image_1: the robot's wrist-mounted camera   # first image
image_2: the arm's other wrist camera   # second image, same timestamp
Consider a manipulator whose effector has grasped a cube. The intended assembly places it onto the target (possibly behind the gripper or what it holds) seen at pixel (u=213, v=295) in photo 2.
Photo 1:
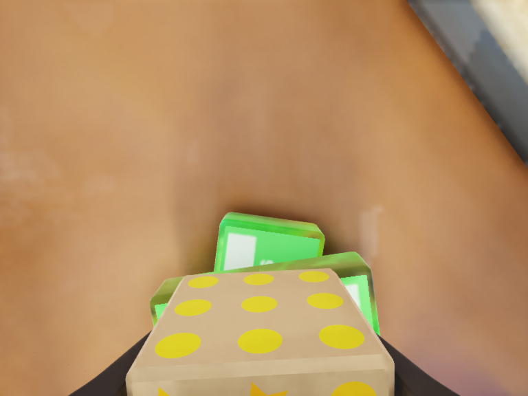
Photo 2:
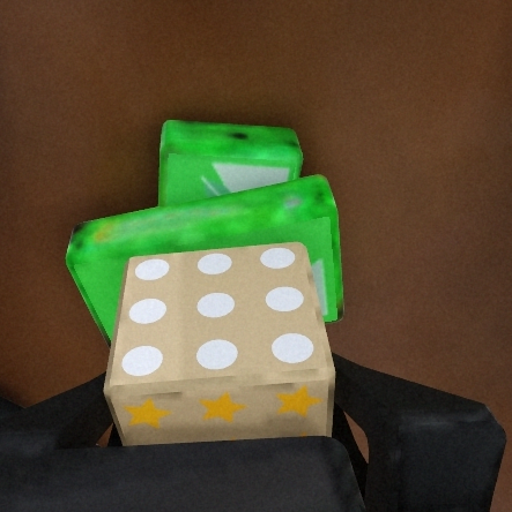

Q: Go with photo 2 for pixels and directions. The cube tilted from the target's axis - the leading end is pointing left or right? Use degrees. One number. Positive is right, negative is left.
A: 0.9

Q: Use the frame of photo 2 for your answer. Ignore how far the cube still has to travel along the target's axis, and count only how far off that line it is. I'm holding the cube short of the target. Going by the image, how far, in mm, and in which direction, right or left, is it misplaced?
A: 2.6 mm, right

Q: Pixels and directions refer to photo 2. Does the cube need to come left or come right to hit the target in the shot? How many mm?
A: Left, 2.6 mm

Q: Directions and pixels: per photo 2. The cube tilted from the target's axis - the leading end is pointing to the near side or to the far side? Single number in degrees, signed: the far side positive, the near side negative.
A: 0.2

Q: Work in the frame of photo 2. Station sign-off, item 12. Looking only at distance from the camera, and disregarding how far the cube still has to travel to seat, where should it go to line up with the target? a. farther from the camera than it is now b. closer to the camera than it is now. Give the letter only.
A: b

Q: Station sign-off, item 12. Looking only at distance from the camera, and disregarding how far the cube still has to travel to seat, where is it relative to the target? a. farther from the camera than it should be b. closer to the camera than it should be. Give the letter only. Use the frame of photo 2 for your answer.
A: a

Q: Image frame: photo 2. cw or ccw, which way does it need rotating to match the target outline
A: ccw

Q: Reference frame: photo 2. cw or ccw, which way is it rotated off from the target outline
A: cw
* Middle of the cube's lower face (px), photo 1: (261, 341)
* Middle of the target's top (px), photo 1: (268, 342)
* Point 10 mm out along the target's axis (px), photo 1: (269, 358)
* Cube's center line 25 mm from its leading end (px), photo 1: (263, 389)
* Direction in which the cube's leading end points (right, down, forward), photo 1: [-0.02, -0.14, 0.99]
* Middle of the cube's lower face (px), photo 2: (222, 313)
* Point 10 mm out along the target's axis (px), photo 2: (214, 316)
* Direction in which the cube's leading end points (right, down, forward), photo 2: [-0.03, -0.68, 0.73]
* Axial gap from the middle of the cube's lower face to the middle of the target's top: 4.9 mm
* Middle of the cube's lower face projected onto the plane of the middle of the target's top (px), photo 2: (222, 303)
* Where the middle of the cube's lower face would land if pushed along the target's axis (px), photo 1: (261, 333)

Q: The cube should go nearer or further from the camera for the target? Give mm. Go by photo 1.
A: Further, 3.5 mm.
